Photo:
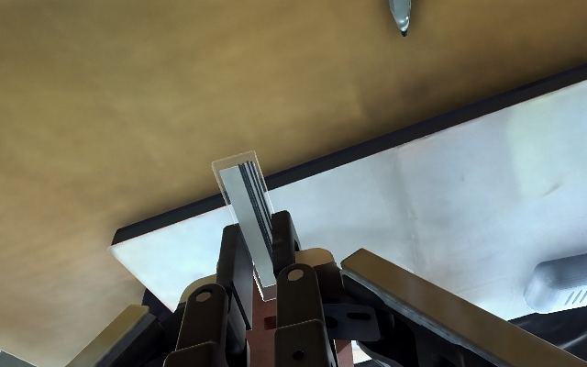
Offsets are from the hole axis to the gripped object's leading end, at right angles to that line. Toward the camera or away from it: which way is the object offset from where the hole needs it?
Away
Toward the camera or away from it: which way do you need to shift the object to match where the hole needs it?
Toward
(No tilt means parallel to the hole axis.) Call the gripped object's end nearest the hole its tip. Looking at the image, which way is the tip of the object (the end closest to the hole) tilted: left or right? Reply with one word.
right
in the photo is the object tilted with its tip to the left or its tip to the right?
right
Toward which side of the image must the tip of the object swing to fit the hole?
Left
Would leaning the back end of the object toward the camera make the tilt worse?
No
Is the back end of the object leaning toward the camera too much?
No
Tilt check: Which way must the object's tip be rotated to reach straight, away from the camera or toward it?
The tip must be rotated 16° away from the camera.
